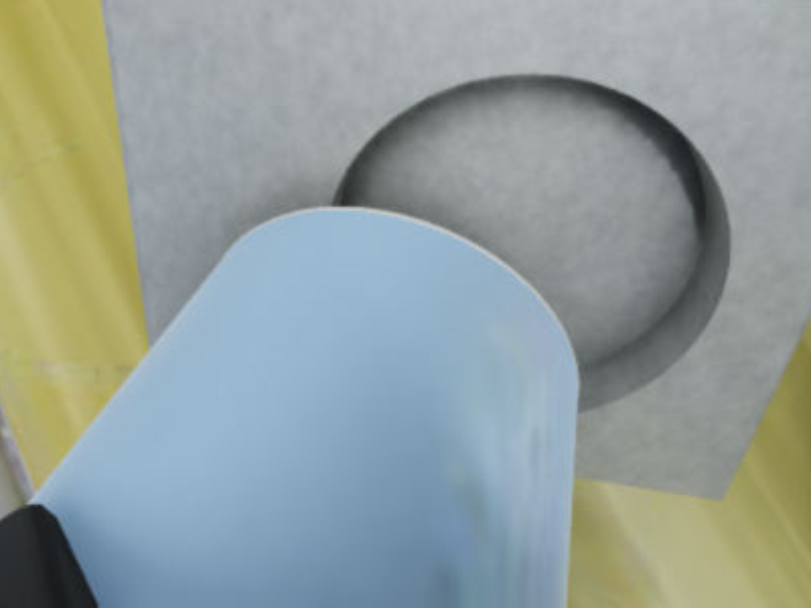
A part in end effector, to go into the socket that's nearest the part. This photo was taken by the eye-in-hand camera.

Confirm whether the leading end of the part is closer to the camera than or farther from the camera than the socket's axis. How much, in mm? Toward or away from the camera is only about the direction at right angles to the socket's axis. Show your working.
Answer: Leading end at (384, 360), socket at (517, 271)
Gap along the axis ≈ 8.3 mm
Pushed straight in, it lands at (389, 336)
Its miss has a component of 78.6 px farther from the camera
Scale that way ≈ 3.8 px/mm
Offset = 78.6 / 3.8 = 20.7 mm
Final answer: Farther, 20.7 mm

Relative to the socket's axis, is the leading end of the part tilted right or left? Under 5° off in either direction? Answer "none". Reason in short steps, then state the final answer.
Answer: Leading end at (384, 360)
30 mm back along its center line: (335, 486)
If it were straight, that would be at (357, 473)
The difference has a component of 23.0 px left
At about 5.67 px/mm, that's 23.0 / 5.67 = 4.1 mm
Its back end leans asin(4.1 / 30) = 8° that way, so its leading end points right
Final answer: Right

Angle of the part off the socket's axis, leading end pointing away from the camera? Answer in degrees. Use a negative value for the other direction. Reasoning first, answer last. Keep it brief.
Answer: Leading end at (384, 360)
30 mm back along its center line: (335, 486)
If it were straight, that would be at (357, 473)
The difference has a component of 18.6 px farther from the camera
At about 3.97 px/mm, that's 18.6 / 3.97 = 4.7 mm
Its back end leans asin(4.7 / 30) = 9° that way, so its leading end points closer to the camera
Final answer: -9

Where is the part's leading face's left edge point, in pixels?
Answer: (215, 321)

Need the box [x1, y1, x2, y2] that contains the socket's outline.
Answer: [324, 74, 730, 418]

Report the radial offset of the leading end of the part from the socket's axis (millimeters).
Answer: 33.3 mm
